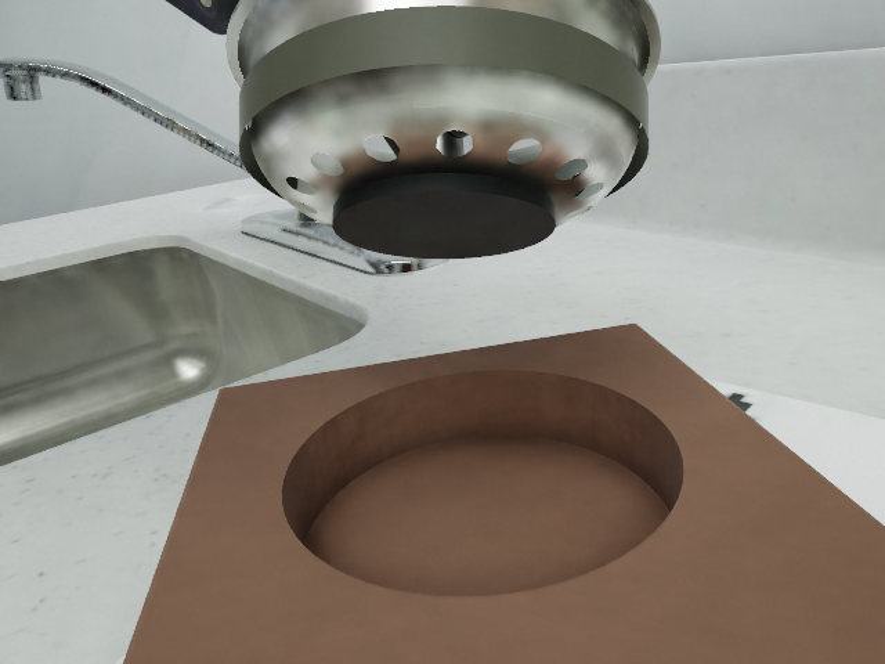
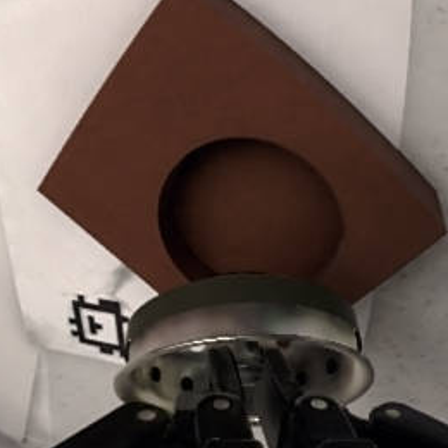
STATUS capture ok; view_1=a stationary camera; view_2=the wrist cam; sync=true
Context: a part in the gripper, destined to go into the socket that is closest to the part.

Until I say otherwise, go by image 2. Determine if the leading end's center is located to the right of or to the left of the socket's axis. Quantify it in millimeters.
Right, 9 mm
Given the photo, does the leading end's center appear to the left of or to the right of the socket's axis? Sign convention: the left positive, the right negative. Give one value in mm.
-9
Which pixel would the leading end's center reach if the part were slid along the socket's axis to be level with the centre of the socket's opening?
(266, 244)
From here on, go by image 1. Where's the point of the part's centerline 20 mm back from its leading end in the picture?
(443, 131)
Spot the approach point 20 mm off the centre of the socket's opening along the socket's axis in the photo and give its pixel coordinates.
(468, 363)
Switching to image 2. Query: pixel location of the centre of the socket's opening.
(247, 230)
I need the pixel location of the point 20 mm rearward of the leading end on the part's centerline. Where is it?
(243, 359)
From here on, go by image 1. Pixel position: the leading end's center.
(444, 230)
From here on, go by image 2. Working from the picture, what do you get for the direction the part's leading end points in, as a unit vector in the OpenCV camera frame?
[0.04, -0.87, 0.49]
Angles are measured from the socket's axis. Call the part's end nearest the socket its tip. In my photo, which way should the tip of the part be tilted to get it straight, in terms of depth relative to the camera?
Away from the camera
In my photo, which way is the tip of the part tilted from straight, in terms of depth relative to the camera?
Toward the camera
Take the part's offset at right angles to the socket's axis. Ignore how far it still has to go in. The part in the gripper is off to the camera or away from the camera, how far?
Away from the camera, 3 mm.
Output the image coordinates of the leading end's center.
(240, 304)
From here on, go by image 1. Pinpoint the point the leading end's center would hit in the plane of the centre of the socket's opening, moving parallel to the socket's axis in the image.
(465, 431)
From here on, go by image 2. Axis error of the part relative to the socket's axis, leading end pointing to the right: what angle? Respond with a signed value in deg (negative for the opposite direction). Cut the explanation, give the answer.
-24
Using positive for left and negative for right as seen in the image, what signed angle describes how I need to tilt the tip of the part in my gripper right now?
-24°
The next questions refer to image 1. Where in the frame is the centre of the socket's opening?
(477, 453)
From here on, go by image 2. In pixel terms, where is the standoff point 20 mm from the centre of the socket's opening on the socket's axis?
(235, 253)
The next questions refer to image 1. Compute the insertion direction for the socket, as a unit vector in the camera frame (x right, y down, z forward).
[0.10, 0.92, 0.37]
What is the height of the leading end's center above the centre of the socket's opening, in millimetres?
44 mm
